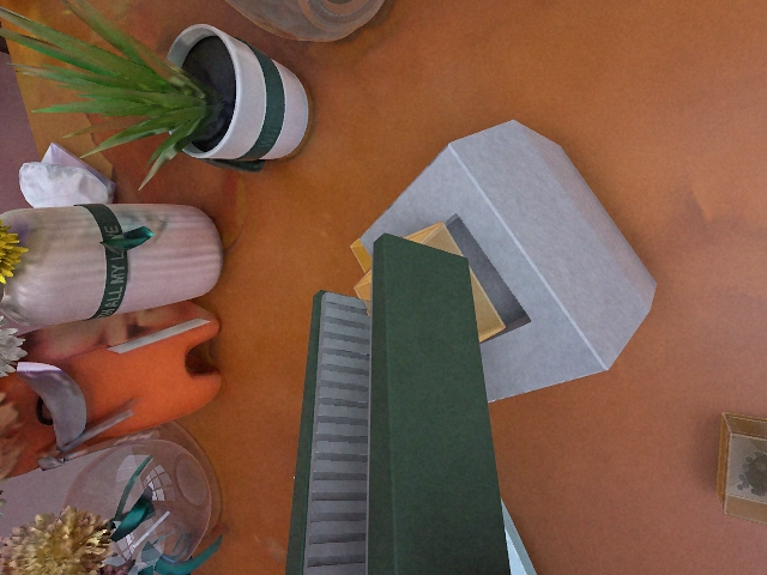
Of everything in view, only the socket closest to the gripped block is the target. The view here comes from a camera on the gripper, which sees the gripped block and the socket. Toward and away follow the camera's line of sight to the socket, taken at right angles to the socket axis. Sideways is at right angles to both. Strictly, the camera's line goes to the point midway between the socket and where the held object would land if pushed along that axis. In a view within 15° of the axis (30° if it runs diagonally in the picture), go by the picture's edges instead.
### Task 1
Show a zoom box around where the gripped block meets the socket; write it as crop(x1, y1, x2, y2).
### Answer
crop(290, 110, 590, 410)
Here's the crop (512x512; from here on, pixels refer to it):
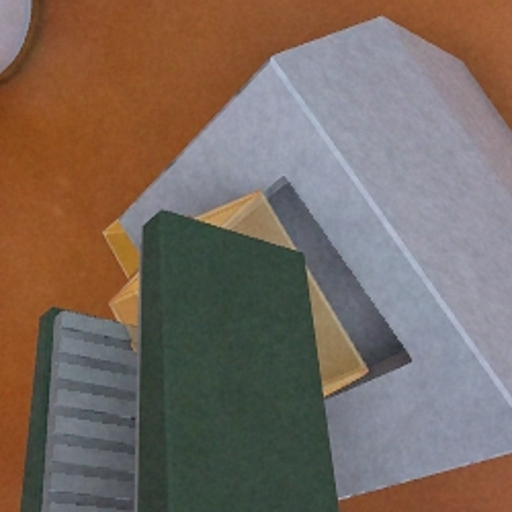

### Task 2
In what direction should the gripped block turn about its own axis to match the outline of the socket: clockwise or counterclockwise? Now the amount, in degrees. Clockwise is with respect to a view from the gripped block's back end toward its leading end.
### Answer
3° clockwise

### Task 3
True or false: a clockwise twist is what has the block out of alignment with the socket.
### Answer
False

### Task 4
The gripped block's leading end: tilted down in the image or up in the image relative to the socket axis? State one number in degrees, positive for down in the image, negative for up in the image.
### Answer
9

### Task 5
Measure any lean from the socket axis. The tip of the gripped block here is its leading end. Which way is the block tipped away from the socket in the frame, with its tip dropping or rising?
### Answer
dropping

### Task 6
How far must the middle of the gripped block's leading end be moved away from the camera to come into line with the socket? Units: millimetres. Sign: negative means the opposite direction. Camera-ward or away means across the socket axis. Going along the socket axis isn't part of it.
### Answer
-2

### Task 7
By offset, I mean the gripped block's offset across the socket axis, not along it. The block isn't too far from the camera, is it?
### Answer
Yes, it is.

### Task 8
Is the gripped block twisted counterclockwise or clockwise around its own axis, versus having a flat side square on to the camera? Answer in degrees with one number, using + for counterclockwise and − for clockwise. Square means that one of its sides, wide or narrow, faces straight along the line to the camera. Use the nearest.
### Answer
9
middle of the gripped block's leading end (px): [259, 318]
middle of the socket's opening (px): [283, 307]
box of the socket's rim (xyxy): [178, 174, 414, 418]
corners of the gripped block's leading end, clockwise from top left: [170, 276], [261, 187], [371, 371], [256, 432]
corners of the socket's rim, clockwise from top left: [178, 263], [284, 174], [414, 361], [283, 418]
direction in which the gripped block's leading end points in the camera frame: [0.75, -0.27, 0.60]
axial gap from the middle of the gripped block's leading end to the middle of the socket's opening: 3 mm
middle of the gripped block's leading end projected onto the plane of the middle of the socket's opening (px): [271, 309]
